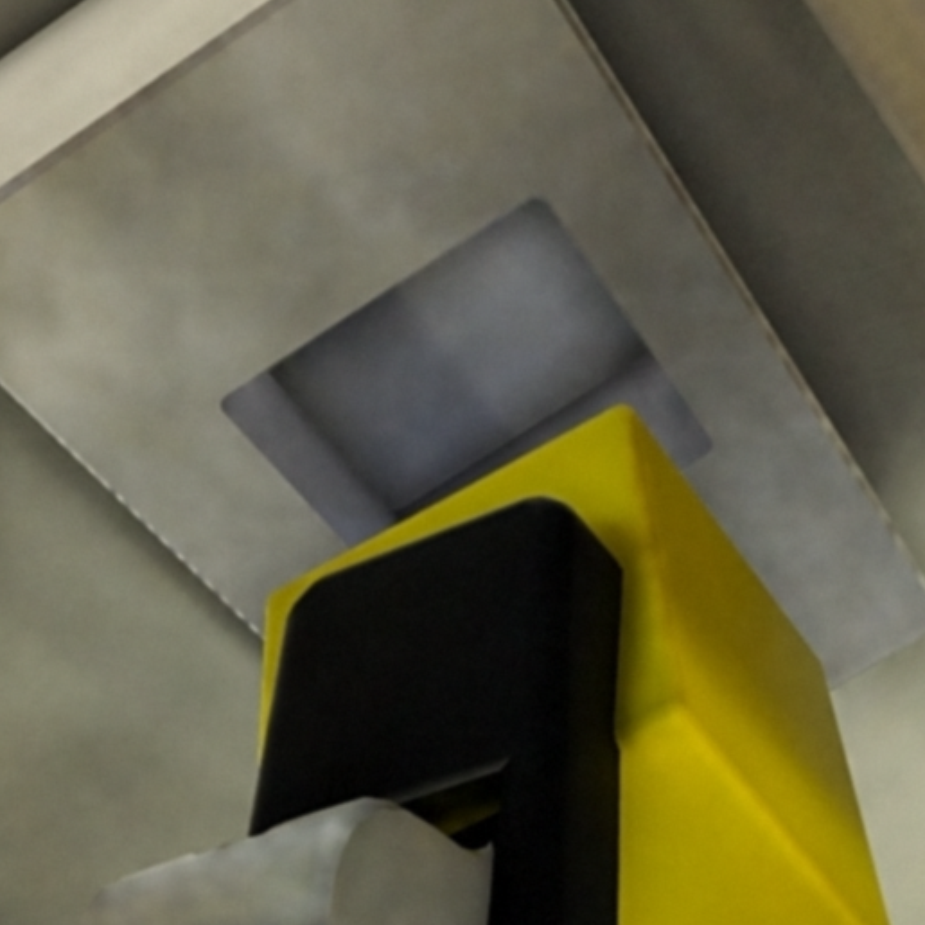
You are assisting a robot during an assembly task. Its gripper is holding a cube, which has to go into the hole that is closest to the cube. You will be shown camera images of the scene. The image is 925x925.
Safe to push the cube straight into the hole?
Not yet. Tilt the cube's back end 9 degrees right, pivoting on its leading end. Shift the cube 2 mm to the far side. Then push it straight in.

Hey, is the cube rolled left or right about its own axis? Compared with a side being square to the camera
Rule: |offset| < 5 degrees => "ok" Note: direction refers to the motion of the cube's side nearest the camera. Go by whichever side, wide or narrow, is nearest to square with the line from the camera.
Left
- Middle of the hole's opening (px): [477, 426]
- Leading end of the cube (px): [552, 627]
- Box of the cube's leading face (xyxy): [260, 392, 825, 822]
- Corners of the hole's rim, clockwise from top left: [214, 402], [539, 190], [717, 447], [424, 628]
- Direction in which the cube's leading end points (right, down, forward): [-0.09, -0.66, 0.74]
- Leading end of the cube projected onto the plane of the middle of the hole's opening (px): [475, 406]
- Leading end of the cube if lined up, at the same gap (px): [554, 648]
